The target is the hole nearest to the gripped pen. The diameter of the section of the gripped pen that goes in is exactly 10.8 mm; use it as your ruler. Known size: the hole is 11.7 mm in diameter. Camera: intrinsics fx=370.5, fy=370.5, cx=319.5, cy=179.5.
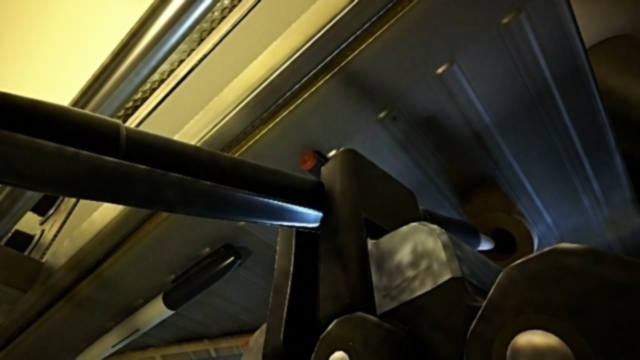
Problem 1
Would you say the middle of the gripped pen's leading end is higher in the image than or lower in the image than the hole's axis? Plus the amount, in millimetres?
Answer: 0 mm
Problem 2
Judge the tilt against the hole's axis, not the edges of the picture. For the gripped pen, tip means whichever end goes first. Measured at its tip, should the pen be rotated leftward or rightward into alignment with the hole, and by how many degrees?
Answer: Leftward, 14°
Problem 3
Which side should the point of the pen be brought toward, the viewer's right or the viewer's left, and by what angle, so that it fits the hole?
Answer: The viewer's left, 14°
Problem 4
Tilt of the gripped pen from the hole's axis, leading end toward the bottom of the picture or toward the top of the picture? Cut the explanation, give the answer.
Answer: down
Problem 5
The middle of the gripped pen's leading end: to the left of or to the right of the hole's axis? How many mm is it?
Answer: left, 2 mm
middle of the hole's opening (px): (497, 244)
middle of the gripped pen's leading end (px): (490, 244)
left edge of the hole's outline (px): (479, 243)
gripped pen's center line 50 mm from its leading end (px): (410, 226)
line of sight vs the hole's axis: 7 degrees
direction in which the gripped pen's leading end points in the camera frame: [0.71, 0.20, 0.67]
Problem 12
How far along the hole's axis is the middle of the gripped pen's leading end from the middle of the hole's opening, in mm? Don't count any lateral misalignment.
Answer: Unclear from nearly end-on: roughly 0 to 16 mm. A look from the side would settle it.
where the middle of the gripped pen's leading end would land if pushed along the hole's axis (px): (492, 243)
